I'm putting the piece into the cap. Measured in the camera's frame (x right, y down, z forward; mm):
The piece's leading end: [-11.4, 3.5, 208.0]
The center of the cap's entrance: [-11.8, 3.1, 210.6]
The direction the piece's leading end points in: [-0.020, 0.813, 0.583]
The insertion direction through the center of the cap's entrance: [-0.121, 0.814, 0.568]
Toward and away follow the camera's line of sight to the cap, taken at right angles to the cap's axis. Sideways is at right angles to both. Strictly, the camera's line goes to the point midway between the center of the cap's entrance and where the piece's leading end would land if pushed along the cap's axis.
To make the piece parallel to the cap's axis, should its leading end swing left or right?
Left
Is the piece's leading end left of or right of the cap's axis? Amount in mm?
0.3 mm right
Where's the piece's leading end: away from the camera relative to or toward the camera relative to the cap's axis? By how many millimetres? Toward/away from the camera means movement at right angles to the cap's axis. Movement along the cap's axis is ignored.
2.3 mm toward
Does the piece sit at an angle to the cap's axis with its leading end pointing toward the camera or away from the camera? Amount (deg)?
0.8° away
